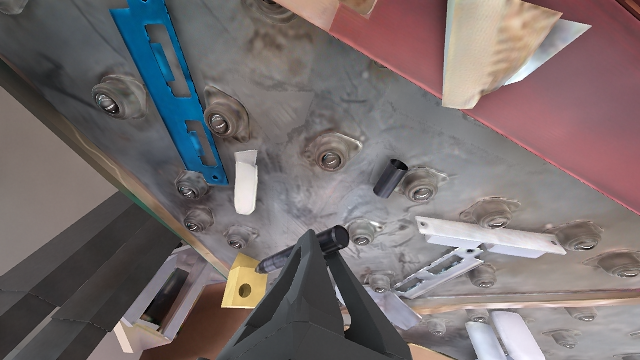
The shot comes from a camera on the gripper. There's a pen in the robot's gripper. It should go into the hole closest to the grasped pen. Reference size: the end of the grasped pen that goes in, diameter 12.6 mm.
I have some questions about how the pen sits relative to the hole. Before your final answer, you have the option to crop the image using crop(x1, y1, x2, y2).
crop(210, 240, 310, 340)
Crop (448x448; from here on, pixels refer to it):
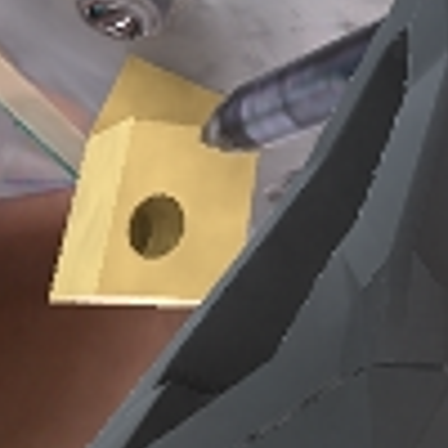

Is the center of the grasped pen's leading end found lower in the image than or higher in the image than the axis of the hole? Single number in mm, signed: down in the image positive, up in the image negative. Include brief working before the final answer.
Leading end at (204, 137), hole at (156, 225)
Gap along the axis ≈ 16.4 mm
Pushed straight in, it lands at (179, 146)
Its miss has a component of 68.9 px up in the image
Scale that way ≈ 4.4 px/mm
Offset = 68.9 / 4.4 = 15.7 mm
Answer: -15.7

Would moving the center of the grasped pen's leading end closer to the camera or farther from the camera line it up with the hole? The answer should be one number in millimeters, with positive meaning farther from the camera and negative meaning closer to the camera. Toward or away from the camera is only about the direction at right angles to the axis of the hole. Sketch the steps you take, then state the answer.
Leading end at (204, 137), hole at (156, 225)
Gap along the axis ≈ 16.4 mm
Pushed straight in, it lands at (179, 146)
Its miss has a component of 35.2 px farther from the camera
Scale that way ≈ 4.23 px/mm
Offset = 35.2 / 4.23 = 8.3 mm
Answer: -8.3

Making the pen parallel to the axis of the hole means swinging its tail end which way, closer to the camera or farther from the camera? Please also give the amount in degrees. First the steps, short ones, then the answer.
If it were straight, the pen would be seen about 22° from end-on
It's seen about 22° from end-on
Its tail end leans 22 - 22 = 0°
Answer: 0°
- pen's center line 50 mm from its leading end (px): (296, 100)
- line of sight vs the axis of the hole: 19°
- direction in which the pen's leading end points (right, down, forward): [-0.58, 0.45, 0.68]
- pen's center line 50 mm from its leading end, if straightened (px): (298, 100)
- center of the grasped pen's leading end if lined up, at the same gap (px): (181, 219)
